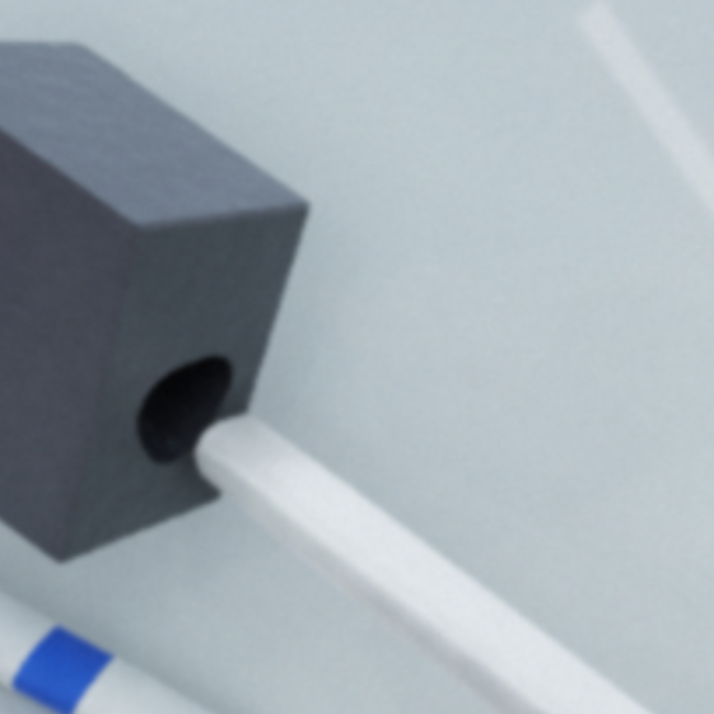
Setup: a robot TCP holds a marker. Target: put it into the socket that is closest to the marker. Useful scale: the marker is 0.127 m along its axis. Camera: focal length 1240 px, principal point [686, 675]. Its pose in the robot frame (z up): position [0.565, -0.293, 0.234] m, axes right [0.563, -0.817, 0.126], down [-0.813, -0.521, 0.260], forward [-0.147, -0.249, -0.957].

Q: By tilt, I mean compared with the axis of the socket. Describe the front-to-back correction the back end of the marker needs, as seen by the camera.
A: Leaning away from the camera

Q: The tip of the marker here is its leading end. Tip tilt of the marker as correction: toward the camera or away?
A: As correction, the tip should be tilted 6° toward the camera.

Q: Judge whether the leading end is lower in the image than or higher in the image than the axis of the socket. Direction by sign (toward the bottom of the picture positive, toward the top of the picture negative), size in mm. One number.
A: +1.0

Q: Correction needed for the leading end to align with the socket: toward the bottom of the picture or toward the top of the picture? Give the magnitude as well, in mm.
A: up, 1.0 mm

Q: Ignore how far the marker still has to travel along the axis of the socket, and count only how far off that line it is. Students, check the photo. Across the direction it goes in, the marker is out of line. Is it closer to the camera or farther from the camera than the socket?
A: Farther

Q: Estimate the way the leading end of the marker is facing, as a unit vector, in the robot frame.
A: [0.01, 0.90, -0.44]

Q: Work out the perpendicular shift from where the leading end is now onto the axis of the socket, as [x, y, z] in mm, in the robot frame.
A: [3.7, 4.1, 11.6]

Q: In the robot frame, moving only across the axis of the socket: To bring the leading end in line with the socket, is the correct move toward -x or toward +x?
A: +x
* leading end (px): [221, 444]
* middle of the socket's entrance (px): [184, 408]
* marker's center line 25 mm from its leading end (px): [337, 533]
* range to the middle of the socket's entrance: 20.1 cm
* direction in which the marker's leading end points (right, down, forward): [-0.78, -0.59, 0.20]
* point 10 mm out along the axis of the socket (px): [237, 446]
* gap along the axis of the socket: 1.2 mm
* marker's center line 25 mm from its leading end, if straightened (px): [346, 534]
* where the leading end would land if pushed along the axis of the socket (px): [215, 439]
